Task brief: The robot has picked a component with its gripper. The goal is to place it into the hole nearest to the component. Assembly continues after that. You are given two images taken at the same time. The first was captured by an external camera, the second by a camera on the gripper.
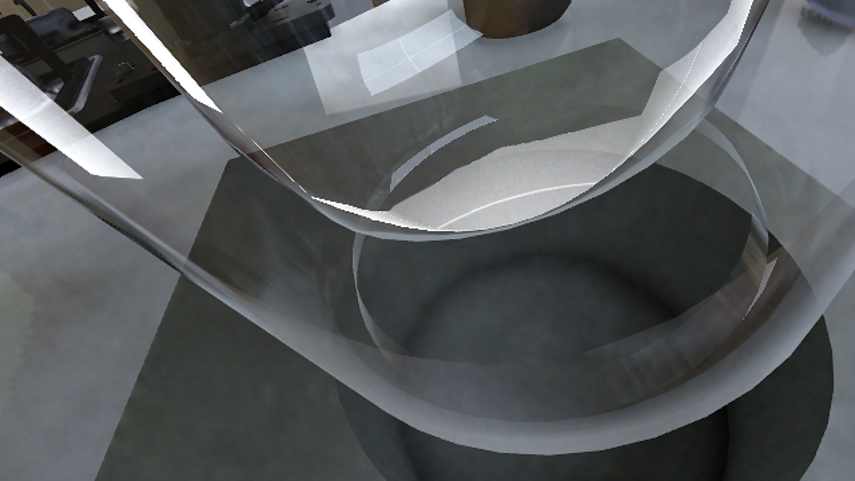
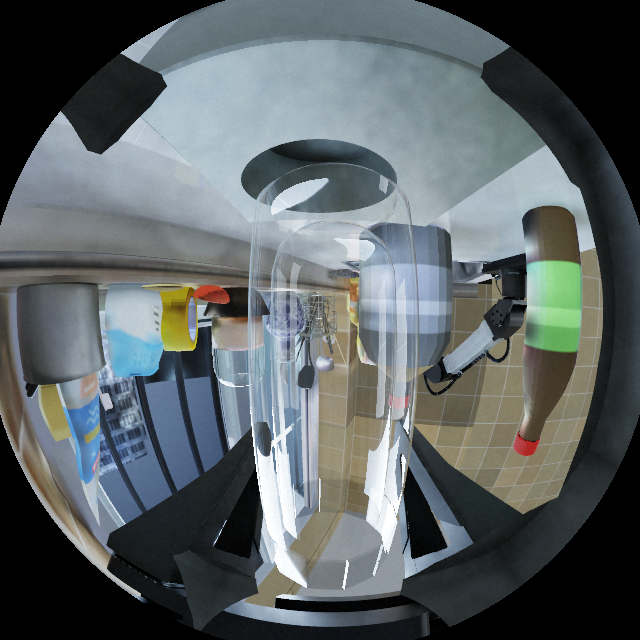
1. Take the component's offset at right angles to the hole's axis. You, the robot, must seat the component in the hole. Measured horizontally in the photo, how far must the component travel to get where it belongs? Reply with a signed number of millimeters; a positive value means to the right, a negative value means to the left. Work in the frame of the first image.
+0.9 mm
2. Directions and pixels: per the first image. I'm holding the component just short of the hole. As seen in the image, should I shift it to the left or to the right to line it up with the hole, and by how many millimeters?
To the right, 0.9 mm
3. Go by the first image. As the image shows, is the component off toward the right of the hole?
No
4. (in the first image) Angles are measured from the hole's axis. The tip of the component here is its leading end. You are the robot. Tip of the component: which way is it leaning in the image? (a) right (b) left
a
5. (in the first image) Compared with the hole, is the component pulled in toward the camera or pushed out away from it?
Pushed out
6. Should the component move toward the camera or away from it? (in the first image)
toward
